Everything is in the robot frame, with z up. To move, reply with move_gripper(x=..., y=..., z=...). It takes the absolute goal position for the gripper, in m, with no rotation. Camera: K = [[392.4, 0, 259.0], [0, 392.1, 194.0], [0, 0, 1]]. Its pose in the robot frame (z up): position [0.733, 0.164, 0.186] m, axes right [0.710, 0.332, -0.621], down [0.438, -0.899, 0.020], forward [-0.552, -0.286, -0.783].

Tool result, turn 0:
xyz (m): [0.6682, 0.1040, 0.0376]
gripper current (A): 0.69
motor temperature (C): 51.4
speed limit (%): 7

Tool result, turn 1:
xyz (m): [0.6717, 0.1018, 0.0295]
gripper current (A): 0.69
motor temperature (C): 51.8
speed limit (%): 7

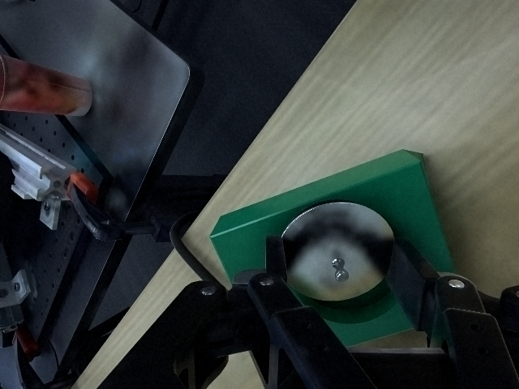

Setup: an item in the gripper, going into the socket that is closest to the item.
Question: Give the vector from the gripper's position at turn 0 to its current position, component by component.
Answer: [0.0035, -0.0022, -0.0081]

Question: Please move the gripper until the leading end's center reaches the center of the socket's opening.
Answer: move_gripper(x=0.6800, y=0.0896, z=0.0175)
